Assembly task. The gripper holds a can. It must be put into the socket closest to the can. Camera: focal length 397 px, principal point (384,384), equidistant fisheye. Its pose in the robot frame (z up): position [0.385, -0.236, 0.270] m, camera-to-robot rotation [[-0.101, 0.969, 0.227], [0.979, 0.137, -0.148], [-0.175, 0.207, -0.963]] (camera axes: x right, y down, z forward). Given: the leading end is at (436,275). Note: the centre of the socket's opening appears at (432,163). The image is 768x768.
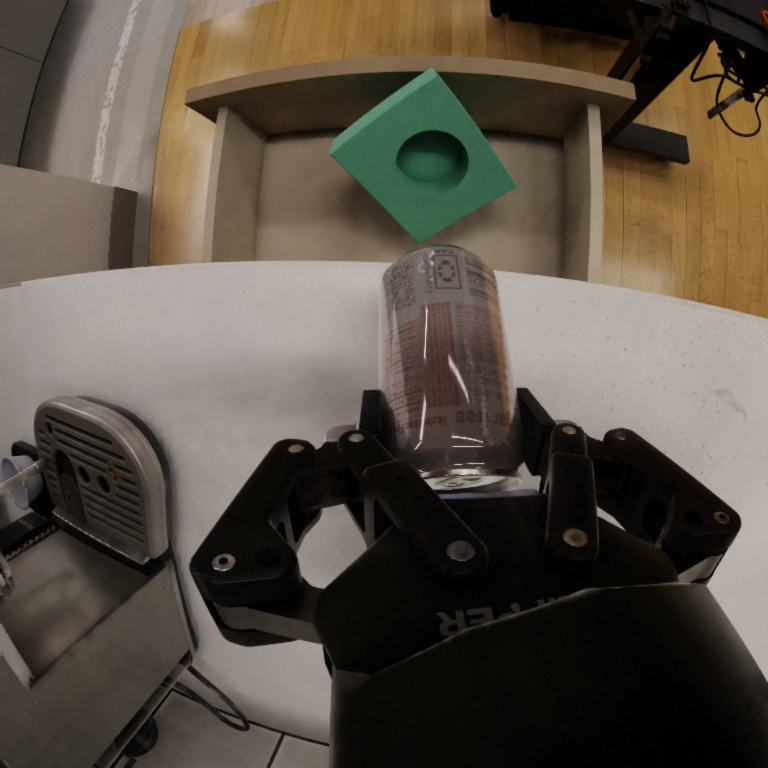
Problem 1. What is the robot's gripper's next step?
Tilt the can's tail end 3.8° right and 10.1° towards the camera, pivoting on its leading end. Move the can 14.0 mm right and 6.4 mm away from the camera. Then guide it straight in.
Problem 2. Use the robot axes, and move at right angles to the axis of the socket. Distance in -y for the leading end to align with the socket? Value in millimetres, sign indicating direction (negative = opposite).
-14.8
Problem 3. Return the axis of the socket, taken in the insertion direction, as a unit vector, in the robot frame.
[-0.65, -0.22, -0.73]
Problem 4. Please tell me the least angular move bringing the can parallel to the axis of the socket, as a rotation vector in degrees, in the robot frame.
[1, -10, 3]
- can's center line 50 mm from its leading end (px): (445,363)
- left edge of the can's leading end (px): (391,283)
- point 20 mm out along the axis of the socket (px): (435,173)
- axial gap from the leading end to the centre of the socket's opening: 152.0 mm
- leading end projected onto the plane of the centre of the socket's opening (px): (413,160)
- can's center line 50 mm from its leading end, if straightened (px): (449,351)
